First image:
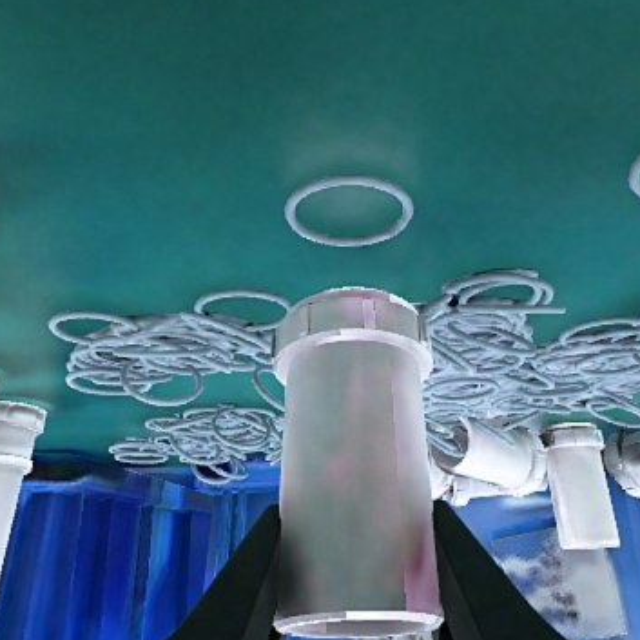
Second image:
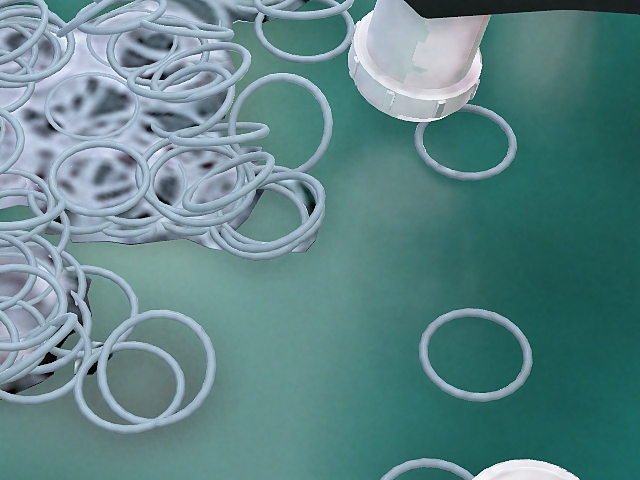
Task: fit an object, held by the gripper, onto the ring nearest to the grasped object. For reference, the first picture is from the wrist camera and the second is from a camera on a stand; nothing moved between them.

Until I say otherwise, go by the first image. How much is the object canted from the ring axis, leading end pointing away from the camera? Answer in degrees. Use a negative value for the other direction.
+9
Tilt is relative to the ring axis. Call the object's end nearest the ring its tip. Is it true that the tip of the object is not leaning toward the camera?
Yes
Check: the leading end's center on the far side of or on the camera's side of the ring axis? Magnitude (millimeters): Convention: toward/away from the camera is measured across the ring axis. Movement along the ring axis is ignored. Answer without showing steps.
15.4 mm to the far side
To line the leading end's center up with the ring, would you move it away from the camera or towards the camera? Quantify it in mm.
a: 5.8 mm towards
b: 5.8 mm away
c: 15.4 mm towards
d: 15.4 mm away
c
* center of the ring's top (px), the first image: (348,216)
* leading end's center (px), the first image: (352,322)
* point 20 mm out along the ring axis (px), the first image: (351,316)
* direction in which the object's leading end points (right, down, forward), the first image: [-0.02, -0.77, 0.64]
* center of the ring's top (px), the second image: (466,138)
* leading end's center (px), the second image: (407,80)
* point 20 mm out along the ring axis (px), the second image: (476,78)
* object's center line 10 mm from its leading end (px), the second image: (418,50)
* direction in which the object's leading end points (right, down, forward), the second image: [-0.20, 0.61, 0.77]
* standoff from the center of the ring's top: 15.1 mm
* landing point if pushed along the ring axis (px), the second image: (402,125)
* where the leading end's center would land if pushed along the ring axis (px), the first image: (350,254)
